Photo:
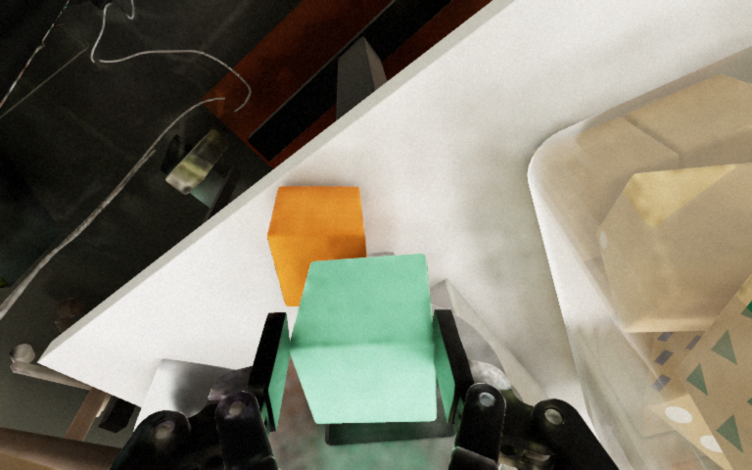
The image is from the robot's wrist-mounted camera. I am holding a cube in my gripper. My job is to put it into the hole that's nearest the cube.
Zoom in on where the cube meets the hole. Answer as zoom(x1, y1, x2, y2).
zoom(240, 190, 520, 470)
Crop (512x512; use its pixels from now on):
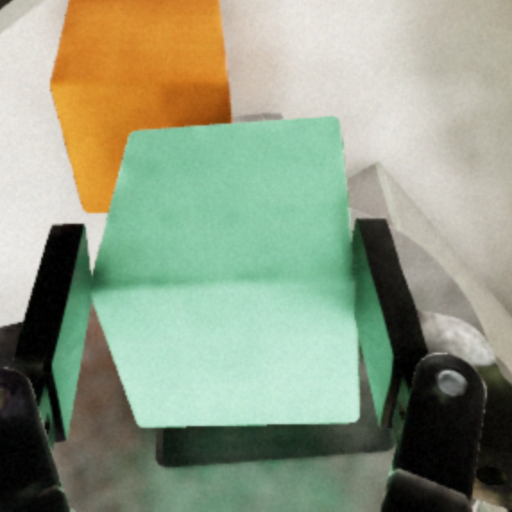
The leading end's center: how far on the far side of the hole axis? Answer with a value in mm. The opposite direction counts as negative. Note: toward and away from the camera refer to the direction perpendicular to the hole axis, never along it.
4
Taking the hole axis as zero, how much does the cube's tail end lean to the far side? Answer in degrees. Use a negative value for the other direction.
1
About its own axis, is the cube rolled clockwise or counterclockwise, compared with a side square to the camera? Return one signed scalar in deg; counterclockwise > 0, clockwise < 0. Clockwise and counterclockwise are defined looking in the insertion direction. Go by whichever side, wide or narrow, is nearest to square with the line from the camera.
-14
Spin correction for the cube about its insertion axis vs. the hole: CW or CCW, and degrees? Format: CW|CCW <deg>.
CCW 5
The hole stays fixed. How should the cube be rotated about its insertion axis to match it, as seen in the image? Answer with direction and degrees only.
counterclockwise 5 degrees
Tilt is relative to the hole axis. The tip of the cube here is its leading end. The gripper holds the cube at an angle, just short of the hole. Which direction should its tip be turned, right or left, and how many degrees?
Left, 4 degrees
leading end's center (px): [250, 336]
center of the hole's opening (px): [269, 355]
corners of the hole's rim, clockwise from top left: [164, 280], [361, 265], [400, 450], [153, 469]
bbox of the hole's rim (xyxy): [153, 265, 400, 469]
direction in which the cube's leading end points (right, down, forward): [0.14, 0.79, 0.60]
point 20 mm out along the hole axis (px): [265, 315]
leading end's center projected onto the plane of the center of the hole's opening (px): [251, 346]
